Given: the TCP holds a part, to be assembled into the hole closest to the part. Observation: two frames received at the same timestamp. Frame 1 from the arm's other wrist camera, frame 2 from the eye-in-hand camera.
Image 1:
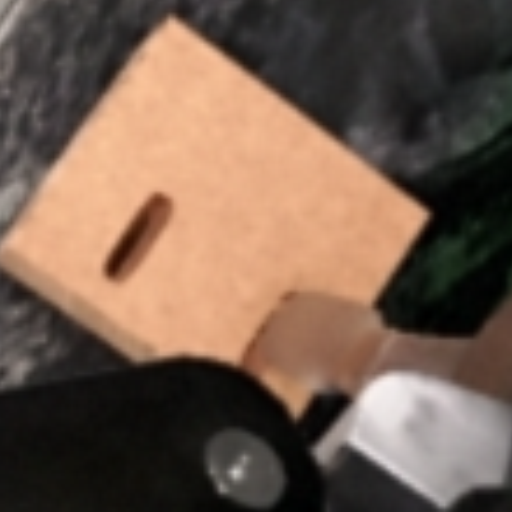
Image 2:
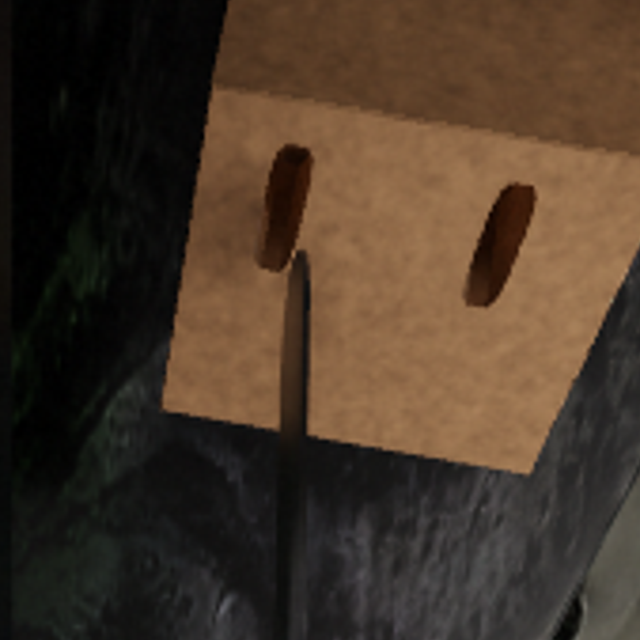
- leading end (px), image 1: x=275, y=320
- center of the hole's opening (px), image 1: x=273, y=335
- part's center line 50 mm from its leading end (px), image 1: x=308, y=338
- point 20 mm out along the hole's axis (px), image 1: x=300, y=334
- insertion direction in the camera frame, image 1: [-0.27, -0.05, 0.96]
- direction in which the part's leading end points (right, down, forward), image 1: [-0.09, -0.14, 0.99]
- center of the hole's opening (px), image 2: x=282, y=211
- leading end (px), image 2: x=295, y=270
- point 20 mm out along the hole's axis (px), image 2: x=265, y=302
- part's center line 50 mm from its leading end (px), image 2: x=293, y=470
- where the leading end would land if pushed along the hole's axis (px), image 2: x=304, y=220
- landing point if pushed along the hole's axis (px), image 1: x=261, y=321
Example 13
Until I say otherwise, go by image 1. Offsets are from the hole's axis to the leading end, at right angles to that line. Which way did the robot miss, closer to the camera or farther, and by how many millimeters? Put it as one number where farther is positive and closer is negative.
-2.6 mm
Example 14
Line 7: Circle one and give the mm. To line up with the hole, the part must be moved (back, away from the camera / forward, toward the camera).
Back, away from the camera, 2.6 mm
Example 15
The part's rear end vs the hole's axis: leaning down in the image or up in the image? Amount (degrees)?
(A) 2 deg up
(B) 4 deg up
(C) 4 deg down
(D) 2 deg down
C
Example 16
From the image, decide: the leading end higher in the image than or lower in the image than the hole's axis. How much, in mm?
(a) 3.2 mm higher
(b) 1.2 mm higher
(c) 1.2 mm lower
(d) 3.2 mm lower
a
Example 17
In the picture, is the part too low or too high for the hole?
It's too high in the picture.
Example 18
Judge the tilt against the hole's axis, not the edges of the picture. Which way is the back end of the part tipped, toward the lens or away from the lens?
Toward the lens
